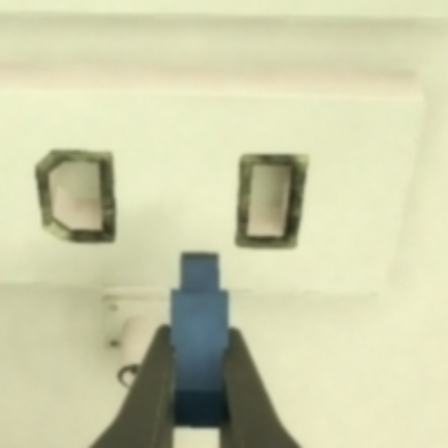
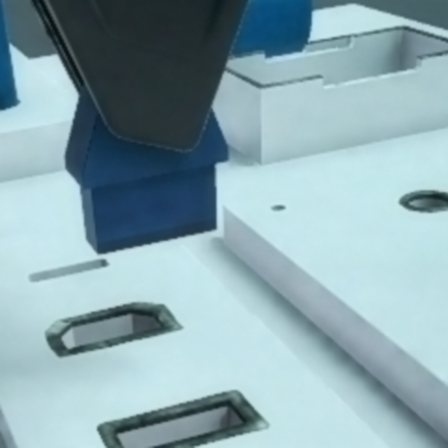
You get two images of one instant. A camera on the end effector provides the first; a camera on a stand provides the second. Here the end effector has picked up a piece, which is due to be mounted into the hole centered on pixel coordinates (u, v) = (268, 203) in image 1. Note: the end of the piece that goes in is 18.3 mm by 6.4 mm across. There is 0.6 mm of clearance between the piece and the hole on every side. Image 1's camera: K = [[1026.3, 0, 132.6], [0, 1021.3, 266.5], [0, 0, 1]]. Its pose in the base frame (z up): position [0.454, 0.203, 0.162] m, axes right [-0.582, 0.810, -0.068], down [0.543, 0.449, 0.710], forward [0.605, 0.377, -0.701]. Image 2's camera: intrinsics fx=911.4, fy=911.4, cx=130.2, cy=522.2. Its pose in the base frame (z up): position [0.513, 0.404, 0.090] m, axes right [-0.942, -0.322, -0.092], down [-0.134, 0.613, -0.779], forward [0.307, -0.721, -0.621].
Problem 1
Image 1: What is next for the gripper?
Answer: Move the piece 12.8 mm to the right and 2.5 mm further from the camera. Then push it straight in.
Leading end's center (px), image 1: (198, 289)
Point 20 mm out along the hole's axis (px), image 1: (271, 278)
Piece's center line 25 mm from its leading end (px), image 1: (197, 405)
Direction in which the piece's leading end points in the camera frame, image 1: [0.05, -0.71, 0.70]
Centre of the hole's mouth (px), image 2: (180, 425)
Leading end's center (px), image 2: (151, 234)
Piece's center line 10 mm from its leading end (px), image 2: (146, 165)
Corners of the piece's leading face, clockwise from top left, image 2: (85, 239), (201, 215), (217, 229), (98, 255)
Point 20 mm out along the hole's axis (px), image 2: (171, 303)
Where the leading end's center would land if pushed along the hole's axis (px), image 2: (163, 384)
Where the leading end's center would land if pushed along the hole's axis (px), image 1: (201, 194)
